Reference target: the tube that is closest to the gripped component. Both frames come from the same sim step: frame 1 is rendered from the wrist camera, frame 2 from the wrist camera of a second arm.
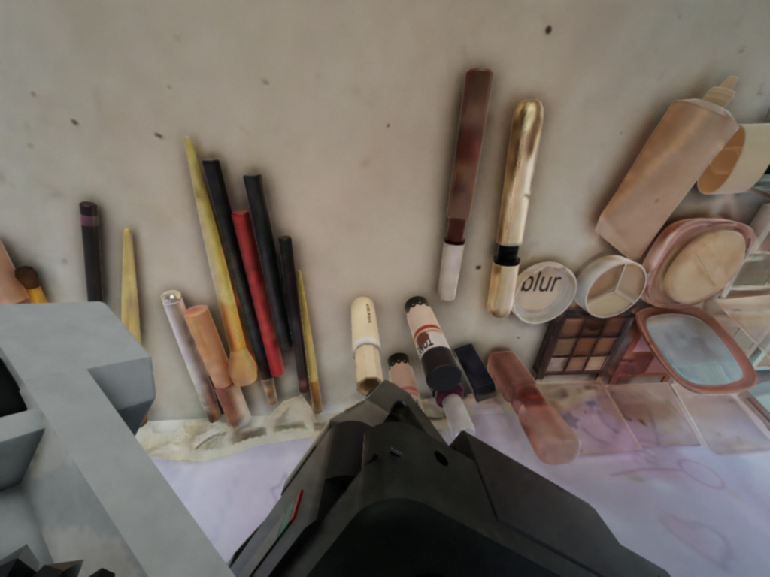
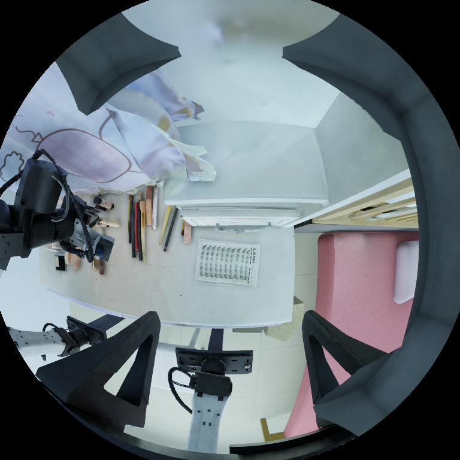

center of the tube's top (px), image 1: (370, 386)
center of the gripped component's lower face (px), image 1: (382, 396)
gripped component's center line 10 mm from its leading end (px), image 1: (389, 411)
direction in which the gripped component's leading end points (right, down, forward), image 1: [-0.32, -0.42, 0.85]
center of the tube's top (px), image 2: (100, 219)
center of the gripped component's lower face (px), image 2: (97, 218)
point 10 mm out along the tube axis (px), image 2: (97, 219)
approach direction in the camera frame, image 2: [-0.01, 0.11, 0.99]
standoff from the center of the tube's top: 5 mm
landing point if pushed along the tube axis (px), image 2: (98, 218)
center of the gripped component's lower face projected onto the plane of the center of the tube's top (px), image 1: (381, 389)
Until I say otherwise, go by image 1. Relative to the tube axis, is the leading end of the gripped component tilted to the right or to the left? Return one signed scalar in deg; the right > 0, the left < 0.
-12
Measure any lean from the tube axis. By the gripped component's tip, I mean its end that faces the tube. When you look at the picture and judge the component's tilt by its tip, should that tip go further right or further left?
The tip should go further right.
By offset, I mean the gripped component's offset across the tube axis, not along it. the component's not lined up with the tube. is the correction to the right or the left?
to the left
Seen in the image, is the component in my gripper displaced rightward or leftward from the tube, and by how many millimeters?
Rightward, 6 mm
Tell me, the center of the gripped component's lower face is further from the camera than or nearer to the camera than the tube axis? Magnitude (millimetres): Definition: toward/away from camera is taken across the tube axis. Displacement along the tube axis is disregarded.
further, 3 mm
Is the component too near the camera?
No
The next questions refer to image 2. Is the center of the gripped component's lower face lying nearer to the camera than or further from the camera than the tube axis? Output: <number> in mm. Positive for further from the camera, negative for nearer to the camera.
+6
